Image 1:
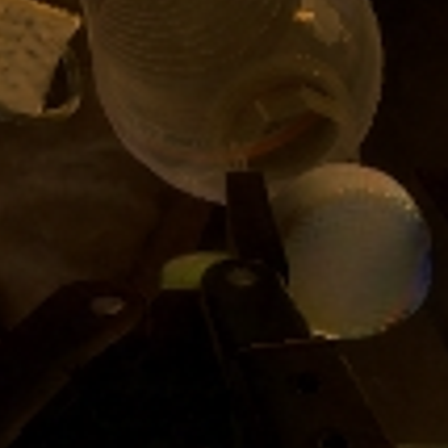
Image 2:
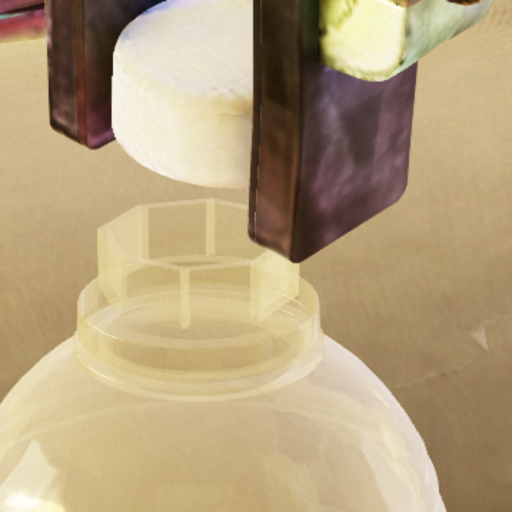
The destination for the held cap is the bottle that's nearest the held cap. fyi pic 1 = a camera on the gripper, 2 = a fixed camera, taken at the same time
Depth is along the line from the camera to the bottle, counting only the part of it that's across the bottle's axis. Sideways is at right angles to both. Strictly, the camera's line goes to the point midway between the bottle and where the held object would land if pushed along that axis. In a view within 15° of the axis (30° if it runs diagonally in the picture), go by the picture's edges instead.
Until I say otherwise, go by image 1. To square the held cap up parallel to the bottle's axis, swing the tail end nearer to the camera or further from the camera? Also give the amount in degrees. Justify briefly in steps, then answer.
If it were straight, the held cap would be seen about 41° from end-on
It's seen about 29° from end-on
Its tail end leans 41 - 29 = 12° nearer to the camera, so its leading end points further from the camera
Answer: Further, 12°
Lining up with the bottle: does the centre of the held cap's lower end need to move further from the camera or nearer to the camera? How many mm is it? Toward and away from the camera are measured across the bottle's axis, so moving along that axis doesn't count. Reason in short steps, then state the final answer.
Image 1: leading end at (340, 238), bottle at (300, 160)
Image 2: leading end at (233, 123), bottle at (197, 233)
Let g be the gap along the axis, d the offset away from image 1's camera, and s the offset to the right in image 1
s ≈ -1.3 mm
In image 1 it looks 15.4 mm out along the axis: 0.58 g + 0.81 d + 0.01 s = 15.4
In image 2 it looks 13.1 mm out along the axis: 0.93 g + 0.35 d + 0.09 s = 13.1
Solving: g = 9.7 mm, d = 12.1 mm
Answer: Nearer, 12.1 mm
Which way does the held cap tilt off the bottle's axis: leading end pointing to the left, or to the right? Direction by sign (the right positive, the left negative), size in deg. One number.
4
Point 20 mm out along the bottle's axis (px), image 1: (338, 222)
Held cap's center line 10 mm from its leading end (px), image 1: (351, 266)
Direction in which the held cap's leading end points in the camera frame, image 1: [0.02, -0.26, 0.97]
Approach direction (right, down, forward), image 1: [-0.15, -0.38, 0.91]
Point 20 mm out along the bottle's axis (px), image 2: (196, 69)
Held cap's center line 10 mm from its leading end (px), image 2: (235, 50)
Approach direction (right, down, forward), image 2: [0.00, 0.89, 0.45]
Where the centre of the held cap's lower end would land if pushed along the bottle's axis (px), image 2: (233, 199)
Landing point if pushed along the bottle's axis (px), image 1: (322, 209)
